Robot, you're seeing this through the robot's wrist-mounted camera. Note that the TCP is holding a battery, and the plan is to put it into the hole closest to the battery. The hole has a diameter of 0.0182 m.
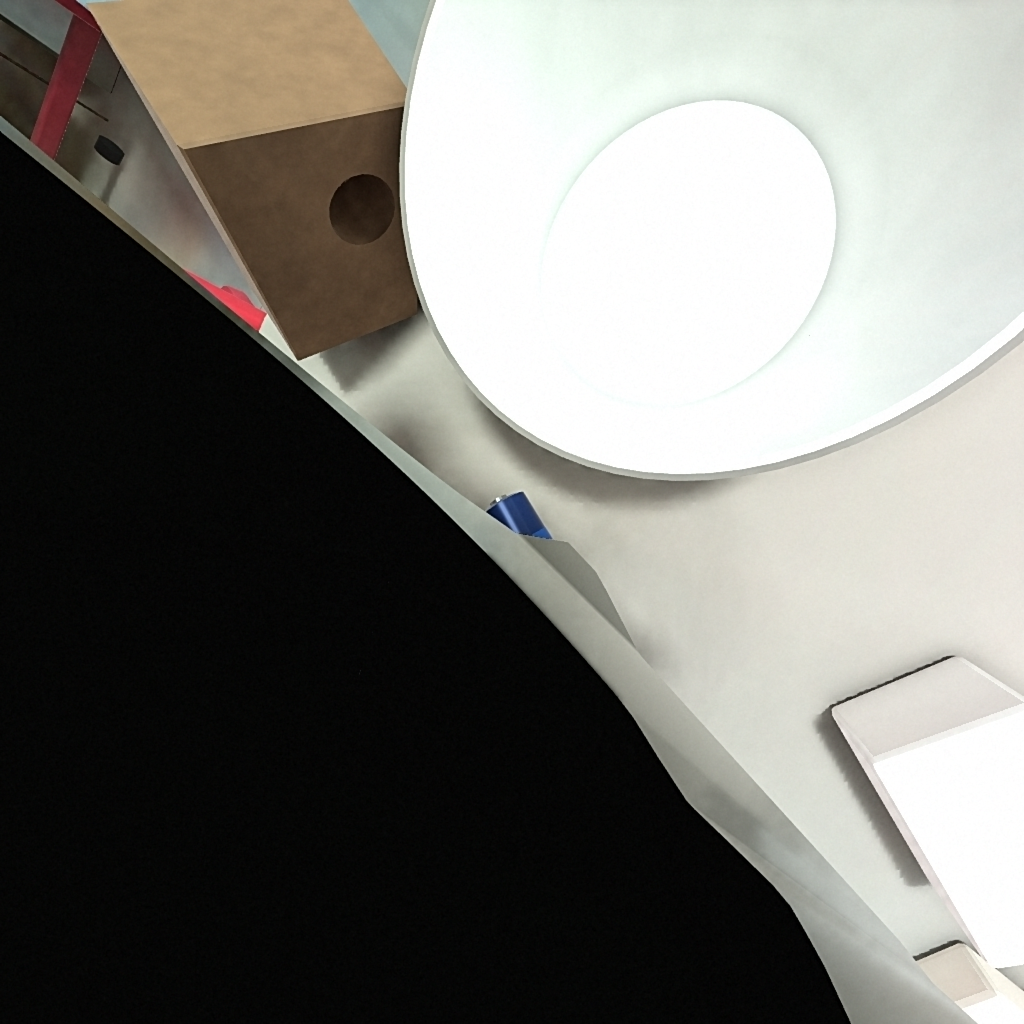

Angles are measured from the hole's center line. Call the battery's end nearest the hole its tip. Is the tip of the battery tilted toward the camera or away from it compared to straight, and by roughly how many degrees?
Away from the camera, 5°
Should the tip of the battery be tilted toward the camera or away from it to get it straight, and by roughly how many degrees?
Toward the camera, 5°
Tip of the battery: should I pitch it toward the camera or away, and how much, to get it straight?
Toward, 5°
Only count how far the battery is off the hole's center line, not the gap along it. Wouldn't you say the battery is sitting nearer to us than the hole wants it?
No
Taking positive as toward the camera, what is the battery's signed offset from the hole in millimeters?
-5.5 mm
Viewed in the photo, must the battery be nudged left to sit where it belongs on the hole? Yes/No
No
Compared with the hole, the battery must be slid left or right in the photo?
Right
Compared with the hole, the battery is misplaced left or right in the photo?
Left
